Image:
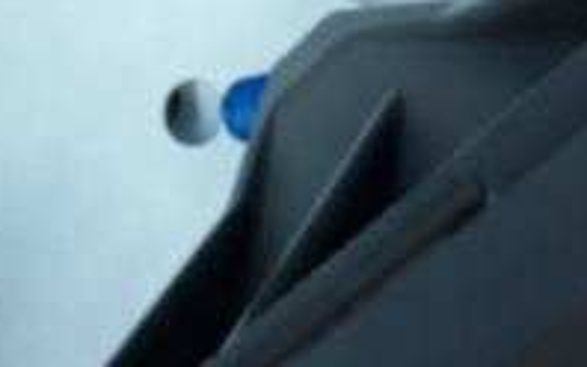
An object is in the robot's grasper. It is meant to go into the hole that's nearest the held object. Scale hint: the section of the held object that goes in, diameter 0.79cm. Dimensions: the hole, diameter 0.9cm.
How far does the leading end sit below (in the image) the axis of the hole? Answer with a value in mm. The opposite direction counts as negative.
-1

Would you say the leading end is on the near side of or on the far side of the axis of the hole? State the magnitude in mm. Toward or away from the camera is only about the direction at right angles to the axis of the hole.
3 mm to the near side

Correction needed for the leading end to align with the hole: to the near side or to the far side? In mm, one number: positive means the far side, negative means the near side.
3
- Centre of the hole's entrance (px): (195, 112)
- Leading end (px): (246, 110)
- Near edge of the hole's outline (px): (165, 107)
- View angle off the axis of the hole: 26.7 degrees
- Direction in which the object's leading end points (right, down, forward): [-0.58, 0.14, 0.80]

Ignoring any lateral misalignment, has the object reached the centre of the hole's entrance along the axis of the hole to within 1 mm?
No
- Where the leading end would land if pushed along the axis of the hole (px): (175, 98)
